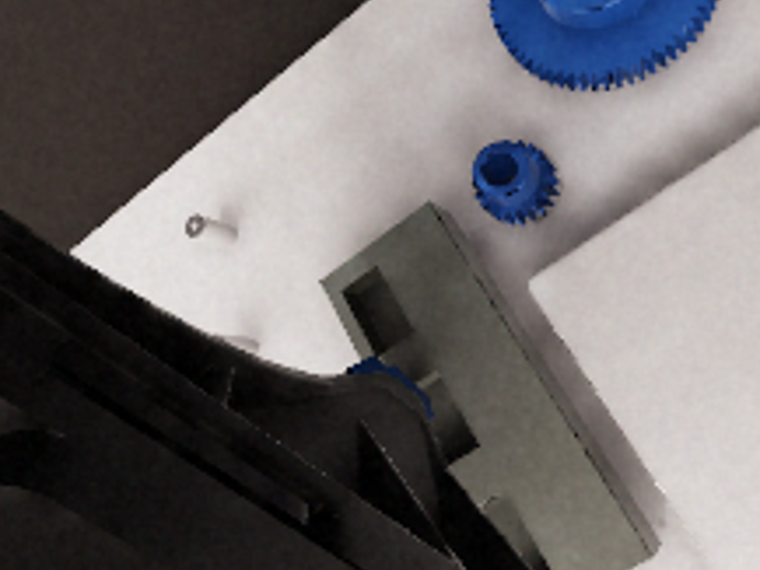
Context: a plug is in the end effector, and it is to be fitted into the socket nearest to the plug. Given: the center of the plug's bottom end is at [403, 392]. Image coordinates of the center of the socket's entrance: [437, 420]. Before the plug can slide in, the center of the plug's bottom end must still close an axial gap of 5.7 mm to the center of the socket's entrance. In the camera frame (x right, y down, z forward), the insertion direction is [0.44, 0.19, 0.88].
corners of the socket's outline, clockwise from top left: [396, 396], [436, 369], [480, 446], [437, 472]
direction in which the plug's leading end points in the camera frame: [0.39, -0.03, 0.92]
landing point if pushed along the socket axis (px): [411, 392]

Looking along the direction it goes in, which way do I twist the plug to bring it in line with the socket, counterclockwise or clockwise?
Twist it 14° clockwise.

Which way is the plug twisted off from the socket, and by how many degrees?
Counterclockwise, 14°

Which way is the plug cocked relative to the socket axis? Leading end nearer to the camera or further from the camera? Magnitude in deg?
Hard to tell from this view: somewhere between 23° nearer and 6° further. A closer look or another angle would help.

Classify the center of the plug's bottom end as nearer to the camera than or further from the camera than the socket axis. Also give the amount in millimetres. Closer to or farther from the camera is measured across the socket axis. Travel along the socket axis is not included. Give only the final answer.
further, 6.6 mm

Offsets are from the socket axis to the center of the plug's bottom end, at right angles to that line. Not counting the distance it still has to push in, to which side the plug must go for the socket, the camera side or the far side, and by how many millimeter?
To the camera side, 6.6 mm.

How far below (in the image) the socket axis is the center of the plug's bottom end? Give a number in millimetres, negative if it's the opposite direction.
-7.4

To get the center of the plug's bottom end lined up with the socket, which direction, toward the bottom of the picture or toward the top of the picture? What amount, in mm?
down, 7.4 mm

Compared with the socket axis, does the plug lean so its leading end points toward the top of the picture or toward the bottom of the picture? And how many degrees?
Unclear from this view: probably between 37° up and 8° up. A closer look or another angle would help.
